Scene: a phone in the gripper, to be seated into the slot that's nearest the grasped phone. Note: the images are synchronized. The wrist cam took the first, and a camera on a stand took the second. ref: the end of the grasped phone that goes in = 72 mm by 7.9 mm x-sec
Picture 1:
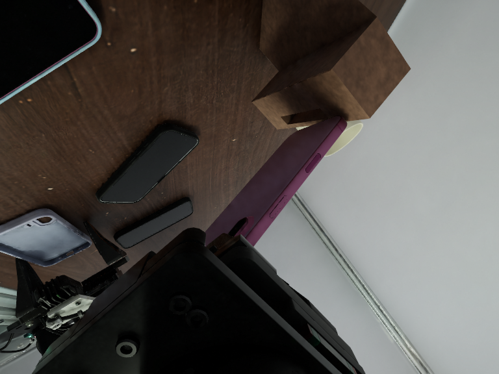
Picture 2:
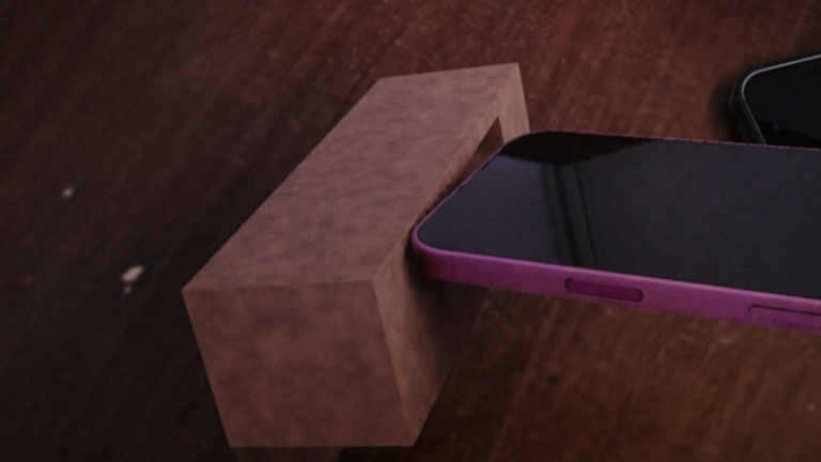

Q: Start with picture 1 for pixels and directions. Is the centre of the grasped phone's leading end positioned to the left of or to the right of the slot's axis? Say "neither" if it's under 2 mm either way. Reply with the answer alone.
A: Right
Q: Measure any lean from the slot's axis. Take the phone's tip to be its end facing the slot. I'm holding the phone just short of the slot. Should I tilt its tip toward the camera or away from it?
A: Toward the camera.
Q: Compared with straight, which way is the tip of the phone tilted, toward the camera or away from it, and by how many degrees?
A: Away from the camera, 14°
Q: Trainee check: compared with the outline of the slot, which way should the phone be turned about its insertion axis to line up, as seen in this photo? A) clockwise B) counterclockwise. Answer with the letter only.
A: A
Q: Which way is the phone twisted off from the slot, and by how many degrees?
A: Counterclockwise, 2°
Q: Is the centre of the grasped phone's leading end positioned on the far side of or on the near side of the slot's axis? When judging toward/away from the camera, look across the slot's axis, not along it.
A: Near side
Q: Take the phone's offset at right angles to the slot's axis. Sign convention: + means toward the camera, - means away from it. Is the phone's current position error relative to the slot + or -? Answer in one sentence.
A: The error is +.
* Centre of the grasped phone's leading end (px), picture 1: (318, 126)
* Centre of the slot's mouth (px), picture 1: (301, 117)
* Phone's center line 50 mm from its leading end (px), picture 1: (285, 166)
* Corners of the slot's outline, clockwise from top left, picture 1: (280, 116), (320, 108), (328, 118), (287, 124)
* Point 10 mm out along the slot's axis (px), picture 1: (294, 125)
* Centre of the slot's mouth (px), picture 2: (471, 180)
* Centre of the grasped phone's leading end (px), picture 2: (463, 194)
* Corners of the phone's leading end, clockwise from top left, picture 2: (405, 232), (510, 135), (513, 161), (410, 260)
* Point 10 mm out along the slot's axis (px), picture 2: (506, 178)
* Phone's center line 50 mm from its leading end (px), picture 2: (650, 214)
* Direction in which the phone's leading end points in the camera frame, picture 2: [-0.86, -0.11, 0.50]
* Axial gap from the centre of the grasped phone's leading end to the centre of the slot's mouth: 6.1 mm
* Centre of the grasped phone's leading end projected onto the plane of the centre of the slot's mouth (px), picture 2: (441, 195)
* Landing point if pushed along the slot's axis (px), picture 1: (323, 121)
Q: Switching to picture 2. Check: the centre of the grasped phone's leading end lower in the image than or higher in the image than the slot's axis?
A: Lower
